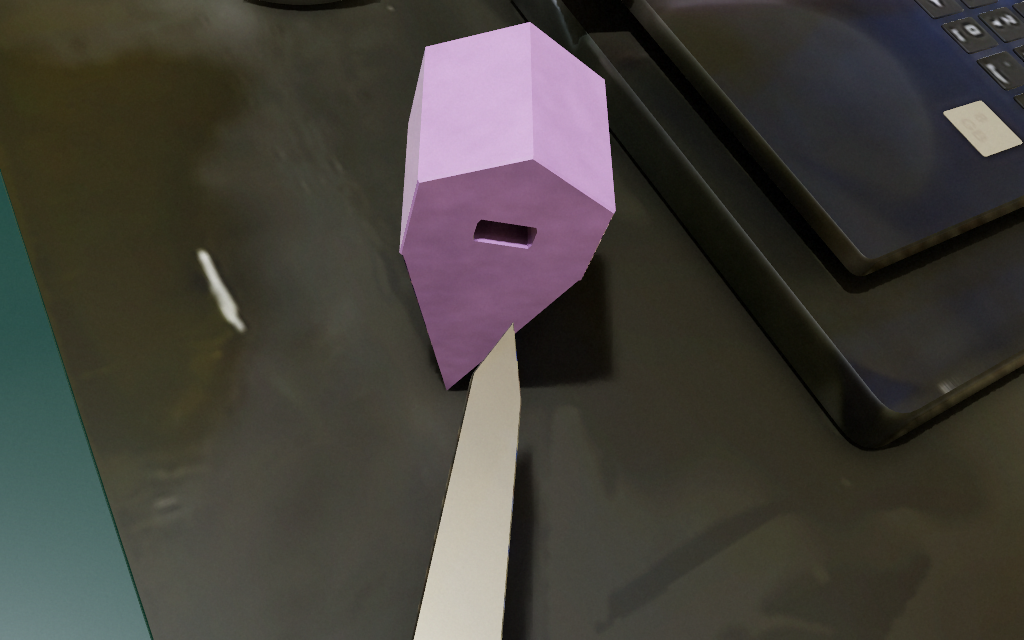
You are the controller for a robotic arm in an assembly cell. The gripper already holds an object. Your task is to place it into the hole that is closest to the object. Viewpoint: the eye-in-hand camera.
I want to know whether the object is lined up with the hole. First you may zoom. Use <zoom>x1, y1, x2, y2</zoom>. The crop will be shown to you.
<zoom>390, 170, 680, 460</zoom>
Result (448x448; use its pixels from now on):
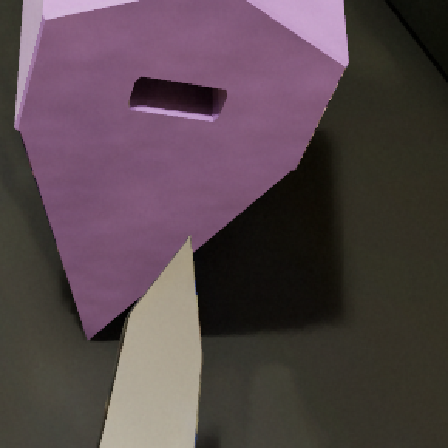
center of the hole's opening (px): [177, 99]
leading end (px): [187, 239]
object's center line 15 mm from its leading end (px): [161, 345]
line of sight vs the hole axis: 50 degrees
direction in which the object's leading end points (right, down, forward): [0.20, -0.80, 0.57]
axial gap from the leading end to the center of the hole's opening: 18.5 mm
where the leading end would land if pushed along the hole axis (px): [186, 118]
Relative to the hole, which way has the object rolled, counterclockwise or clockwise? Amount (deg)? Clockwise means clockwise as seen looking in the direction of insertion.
counterclockwise, 2 degrees
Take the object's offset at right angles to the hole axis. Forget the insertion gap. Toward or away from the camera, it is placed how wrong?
Too far away from the camera
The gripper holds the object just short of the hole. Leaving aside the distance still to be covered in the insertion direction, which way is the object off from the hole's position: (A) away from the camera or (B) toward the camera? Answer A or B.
A
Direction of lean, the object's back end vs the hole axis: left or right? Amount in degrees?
left, 12 degrees
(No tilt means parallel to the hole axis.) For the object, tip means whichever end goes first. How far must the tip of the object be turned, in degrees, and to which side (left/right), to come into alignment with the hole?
12 degrees, left
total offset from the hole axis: 3.8 mm
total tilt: 12 degrees
